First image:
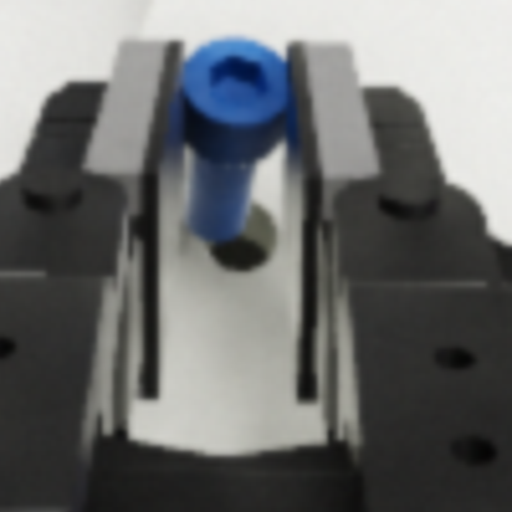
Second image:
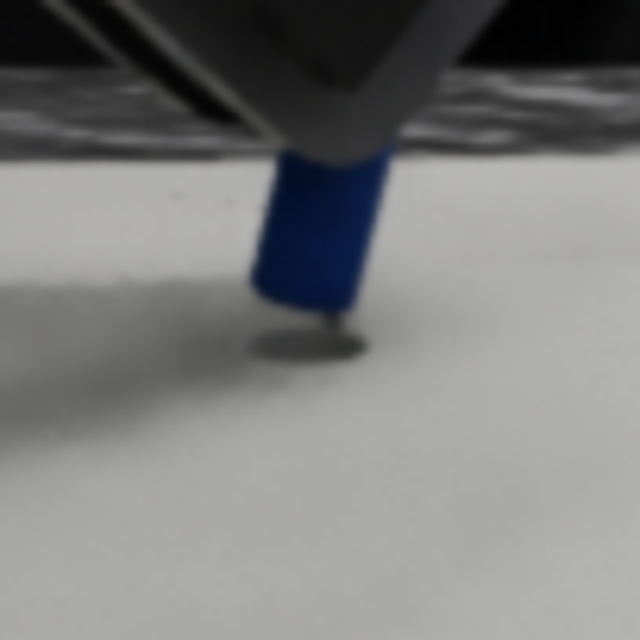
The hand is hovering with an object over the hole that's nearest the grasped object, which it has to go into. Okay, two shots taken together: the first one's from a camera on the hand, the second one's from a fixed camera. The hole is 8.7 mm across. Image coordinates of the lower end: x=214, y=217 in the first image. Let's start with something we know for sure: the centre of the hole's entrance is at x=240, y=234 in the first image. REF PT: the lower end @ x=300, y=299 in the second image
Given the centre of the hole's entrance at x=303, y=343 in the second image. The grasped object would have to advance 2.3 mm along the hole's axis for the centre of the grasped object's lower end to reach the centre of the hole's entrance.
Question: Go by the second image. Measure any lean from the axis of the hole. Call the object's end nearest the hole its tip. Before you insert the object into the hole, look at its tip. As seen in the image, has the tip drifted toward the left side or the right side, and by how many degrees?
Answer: The left side, 13 degrees
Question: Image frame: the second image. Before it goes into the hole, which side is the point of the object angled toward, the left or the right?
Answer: It's angled toward the left.
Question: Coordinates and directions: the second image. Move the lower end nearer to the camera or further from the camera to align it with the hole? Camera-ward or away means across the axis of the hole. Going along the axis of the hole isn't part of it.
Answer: Nearer
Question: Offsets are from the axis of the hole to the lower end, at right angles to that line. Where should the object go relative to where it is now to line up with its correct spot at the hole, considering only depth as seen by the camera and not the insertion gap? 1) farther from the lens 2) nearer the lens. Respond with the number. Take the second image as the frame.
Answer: 2
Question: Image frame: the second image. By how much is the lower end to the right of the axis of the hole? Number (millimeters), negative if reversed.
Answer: 0
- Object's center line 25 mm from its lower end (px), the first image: x=236, y=88
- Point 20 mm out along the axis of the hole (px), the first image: x=248, y=169
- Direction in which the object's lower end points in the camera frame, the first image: [-0.10, 0.70, 0.71]
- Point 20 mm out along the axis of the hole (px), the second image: x=306, y=62
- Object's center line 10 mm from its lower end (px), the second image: x=333, y=166
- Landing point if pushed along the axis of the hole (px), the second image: x=300, y=329
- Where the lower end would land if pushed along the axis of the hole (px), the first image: x=214, y=224
